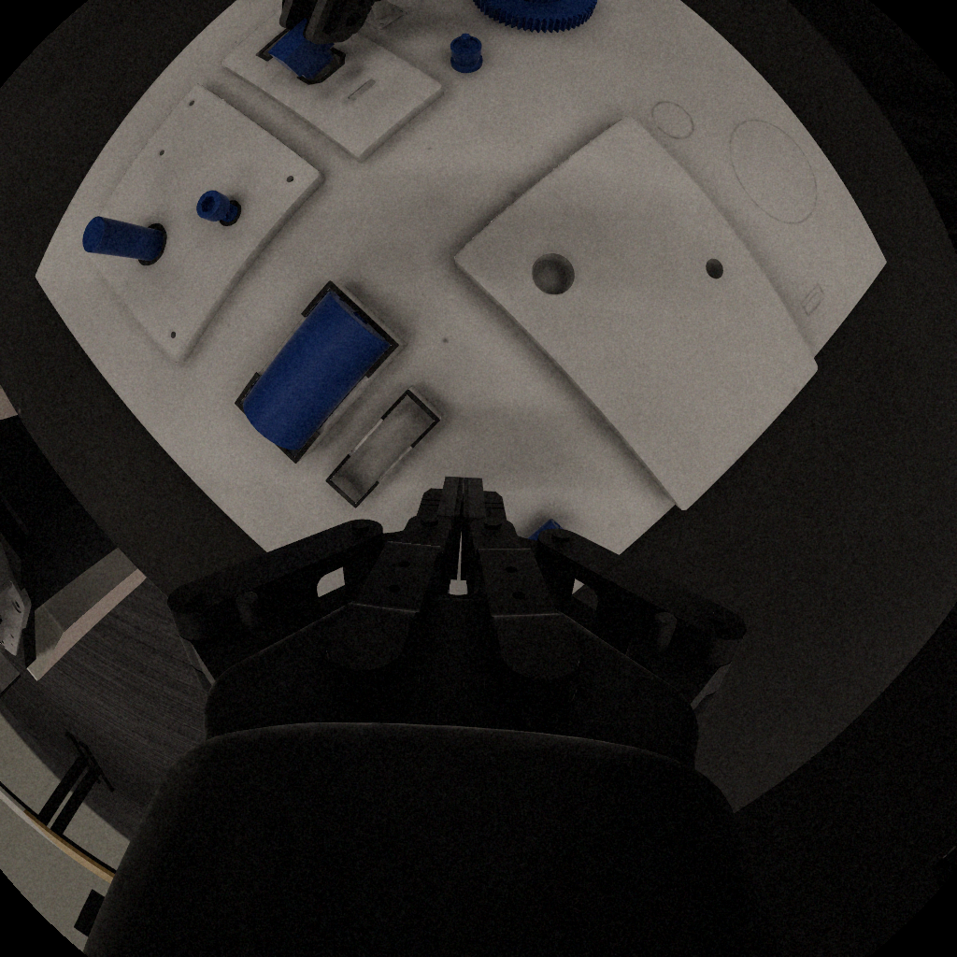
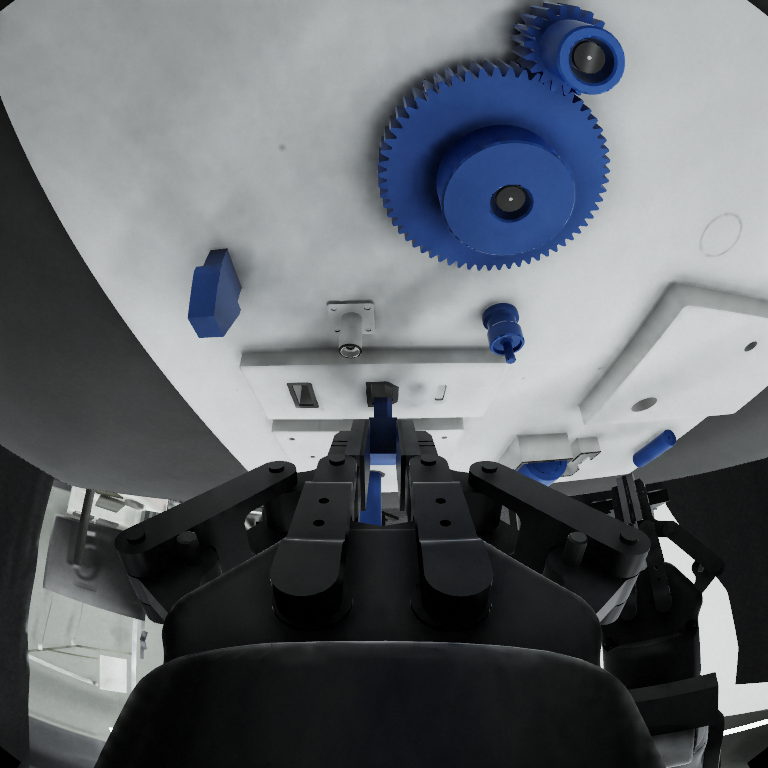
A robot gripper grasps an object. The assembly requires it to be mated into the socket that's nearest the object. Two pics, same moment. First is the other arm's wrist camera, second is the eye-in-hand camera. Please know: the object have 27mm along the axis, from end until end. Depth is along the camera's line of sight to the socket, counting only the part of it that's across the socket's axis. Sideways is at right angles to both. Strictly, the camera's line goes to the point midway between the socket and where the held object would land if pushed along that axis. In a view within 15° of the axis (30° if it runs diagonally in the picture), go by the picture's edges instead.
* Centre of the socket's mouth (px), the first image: [323, 67]
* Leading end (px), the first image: [318, 65]
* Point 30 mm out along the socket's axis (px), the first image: [302, 32]
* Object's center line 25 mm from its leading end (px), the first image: [294, 40]
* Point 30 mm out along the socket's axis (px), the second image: [383, 455]

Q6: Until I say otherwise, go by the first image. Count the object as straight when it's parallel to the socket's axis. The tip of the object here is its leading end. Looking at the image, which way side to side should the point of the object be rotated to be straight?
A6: Left

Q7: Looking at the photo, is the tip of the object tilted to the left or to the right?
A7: To the right.
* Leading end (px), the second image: [382, 404]
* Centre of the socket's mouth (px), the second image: [382, 395]
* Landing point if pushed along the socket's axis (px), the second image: [382, 396]
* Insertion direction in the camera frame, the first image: [-0.01, -0.31, 0.95]
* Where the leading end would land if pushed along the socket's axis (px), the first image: [321, 69]
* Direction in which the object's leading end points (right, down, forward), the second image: [0.00, -0.90, 0.43]
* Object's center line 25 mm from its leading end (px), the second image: [383, 456]

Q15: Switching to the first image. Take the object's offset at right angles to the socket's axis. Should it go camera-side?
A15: No.

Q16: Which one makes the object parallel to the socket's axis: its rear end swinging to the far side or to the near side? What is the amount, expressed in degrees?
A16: Far side, 1 deg
